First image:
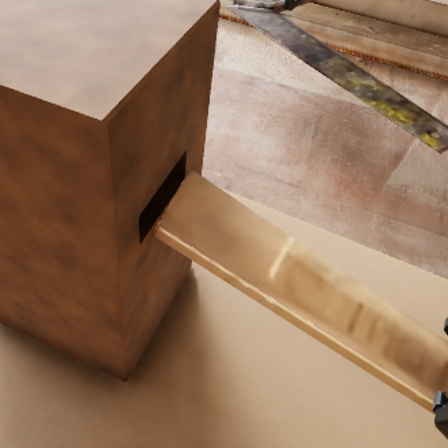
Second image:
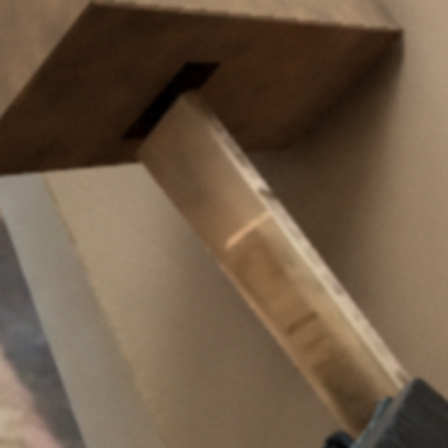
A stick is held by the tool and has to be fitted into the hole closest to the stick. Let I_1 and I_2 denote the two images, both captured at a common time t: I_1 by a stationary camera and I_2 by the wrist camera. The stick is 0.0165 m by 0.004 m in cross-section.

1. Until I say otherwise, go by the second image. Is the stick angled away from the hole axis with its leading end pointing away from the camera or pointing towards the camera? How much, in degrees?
13° towards
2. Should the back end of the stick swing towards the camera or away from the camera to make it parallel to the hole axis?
Towards
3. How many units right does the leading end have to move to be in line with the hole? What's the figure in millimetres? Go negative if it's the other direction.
+3
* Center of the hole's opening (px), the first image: (164, 195)
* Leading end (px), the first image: (169, 197)
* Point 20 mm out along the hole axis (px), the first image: (255, 230)
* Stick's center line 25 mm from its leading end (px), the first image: (275, 265)
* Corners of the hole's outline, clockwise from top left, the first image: (187, 148), (184, 178), (139, 246), (138, 216)
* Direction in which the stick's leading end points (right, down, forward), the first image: [-0.84, -0.54, 0.04]
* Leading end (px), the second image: (162, 116)
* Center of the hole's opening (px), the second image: (170, 101)
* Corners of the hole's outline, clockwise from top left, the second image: (187, 61), (222, 62), (155, 137), (118, 140)
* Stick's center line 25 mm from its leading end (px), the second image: (249, 229)
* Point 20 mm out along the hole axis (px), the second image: (224, 193)
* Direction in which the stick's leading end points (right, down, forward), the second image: [-0.63, -0.76, 0.15]
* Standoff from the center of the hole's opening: 2 mm
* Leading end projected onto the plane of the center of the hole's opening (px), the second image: (156, 107)
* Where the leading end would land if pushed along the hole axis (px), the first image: (160, 194)
